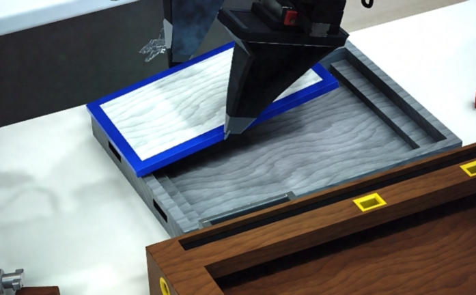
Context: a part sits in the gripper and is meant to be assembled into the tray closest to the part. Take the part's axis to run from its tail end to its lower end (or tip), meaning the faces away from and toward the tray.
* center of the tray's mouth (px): (274, 127)
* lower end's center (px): (211, 99)
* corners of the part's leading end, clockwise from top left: (87, 111), (277, 29), (339, 87), (138, 178)
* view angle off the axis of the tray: 56.3°
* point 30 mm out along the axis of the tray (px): (273, 79)
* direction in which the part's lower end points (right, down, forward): [0.17, 0.77, 0.61]
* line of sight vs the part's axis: 54.7°
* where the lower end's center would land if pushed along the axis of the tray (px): (212, 115)
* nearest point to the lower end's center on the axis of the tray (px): (273, 111)
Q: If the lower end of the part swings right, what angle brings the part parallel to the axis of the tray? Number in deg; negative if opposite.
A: -8.5
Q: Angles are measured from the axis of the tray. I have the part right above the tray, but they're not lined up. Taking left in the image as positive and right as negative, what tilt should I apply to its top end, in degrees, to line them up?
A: -8.5°
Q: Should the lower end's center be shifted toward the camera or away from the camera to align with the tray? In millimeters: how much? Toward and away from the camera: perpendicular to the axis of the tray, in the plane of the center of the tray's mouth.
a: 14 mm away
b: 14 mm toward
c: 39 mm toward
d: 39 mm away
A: b
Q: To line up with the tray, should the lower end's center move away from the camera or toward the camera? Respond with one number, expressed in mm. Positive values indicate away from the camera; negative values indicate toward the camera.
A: -14
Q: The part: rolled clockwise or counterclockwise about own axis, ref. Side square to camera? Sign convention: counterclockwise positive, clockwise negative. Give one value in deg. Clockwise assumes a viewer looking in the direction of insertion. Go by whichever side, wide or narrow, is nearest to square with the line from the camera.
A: +17.2
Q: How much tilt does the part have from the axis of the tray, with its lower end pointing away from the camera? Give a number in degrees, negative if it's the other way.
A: +3.5
